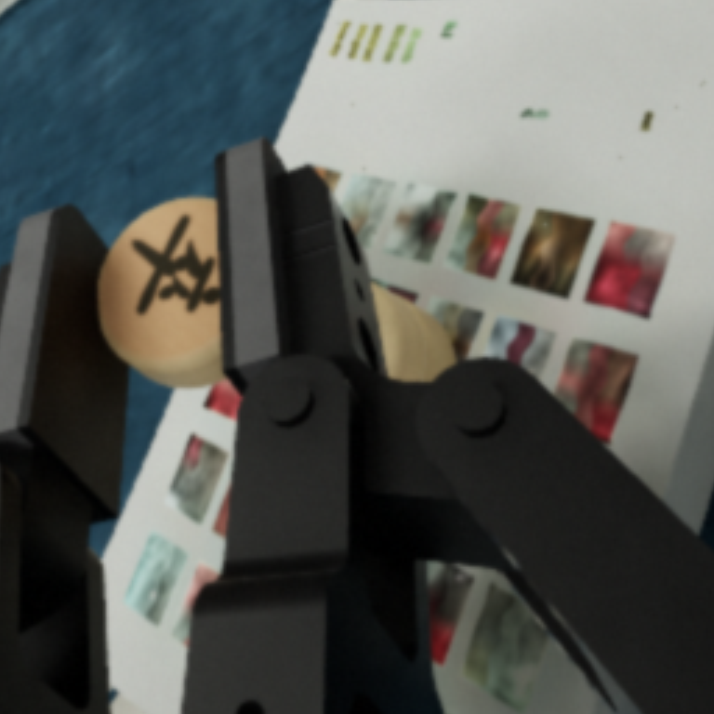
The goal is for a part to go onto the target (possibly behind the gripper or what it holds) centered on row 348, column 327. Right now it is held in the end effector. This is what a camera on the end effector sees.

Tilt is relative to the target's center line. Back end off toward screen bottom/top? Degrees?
Toward screen top, 10°
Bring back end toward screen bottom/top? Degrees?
Toward screen bottom, 10°
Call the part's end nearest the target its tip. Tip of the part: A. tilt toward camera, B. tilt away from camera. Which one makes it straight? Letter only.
A
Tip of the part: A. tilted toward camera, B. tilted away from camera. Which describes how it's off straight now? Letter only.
B
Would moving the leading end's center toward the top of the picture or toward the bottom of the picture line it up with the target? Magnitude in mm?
up, 1.8 mm
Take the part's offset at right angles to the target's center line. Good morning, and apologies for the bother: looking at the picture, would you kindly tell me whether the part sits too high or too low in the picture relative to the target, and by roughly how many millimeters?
Too low, by 1.8 mm
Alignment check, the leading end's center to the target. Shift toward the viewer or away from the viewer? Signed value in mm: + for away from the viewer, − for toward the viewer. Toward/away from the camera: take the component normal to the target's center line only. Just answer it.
-0.3
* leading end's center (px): [203, 303]
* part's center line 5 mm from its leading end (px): [188, 290]
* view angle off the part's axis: 33°
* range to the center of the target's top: 18.0 cm
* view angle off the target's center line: 38°
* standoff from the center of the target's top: 29.5 mm
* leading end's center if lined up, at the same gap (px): [209, 292]
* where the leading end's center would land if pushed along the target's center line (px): [322, 358]
